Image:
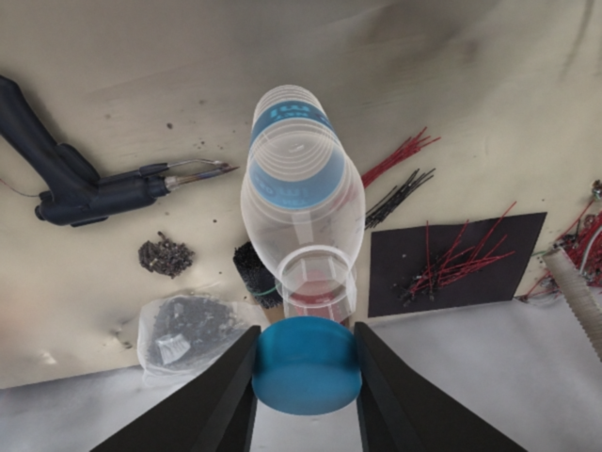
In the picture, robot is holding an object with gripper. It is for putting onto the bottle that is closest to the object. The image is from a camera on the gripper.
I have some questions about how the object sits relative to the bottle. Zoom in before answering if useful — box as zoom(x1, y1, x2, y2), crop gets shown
zoom(190, 220, 390, 420)
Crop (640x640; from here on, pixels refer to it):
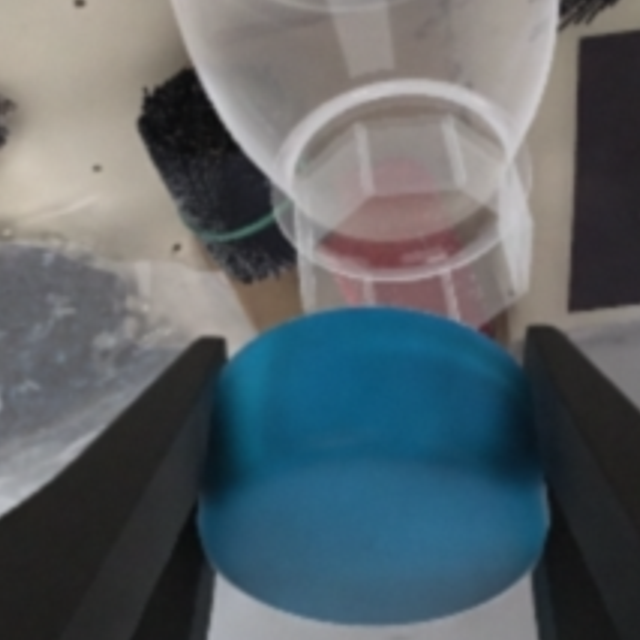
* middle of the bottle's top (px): [415, 269]
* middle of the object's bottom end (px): [372, 409]
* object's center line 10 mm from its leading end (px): [372, 503]
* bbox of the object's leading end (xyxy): [212, 303, 533, 498]
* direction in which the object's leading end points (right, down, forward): [0.01, -0.58, 0.82]
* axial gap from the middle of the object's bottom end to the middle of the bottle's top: 13 mm
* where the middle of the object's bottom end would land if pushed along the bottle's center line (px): [361, 311]
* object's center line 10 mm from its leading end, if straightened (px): [382, 502]
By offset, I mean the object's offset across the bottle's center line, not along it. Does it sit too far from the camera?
Yes.
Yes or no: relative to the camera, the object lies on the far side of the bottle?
Yes
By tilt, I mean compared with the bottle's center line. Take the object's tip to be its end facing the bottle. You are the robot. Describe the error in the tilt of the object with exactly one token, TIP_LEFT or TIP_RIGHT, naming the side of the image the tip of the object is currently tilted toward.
TIP_RIGHT
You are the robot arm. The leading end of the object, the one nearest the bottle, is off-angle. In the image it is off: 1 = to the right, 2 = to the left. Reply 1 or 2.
1
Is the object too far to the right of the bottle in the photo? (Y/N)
N
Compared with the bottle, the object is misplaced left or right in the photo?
Left
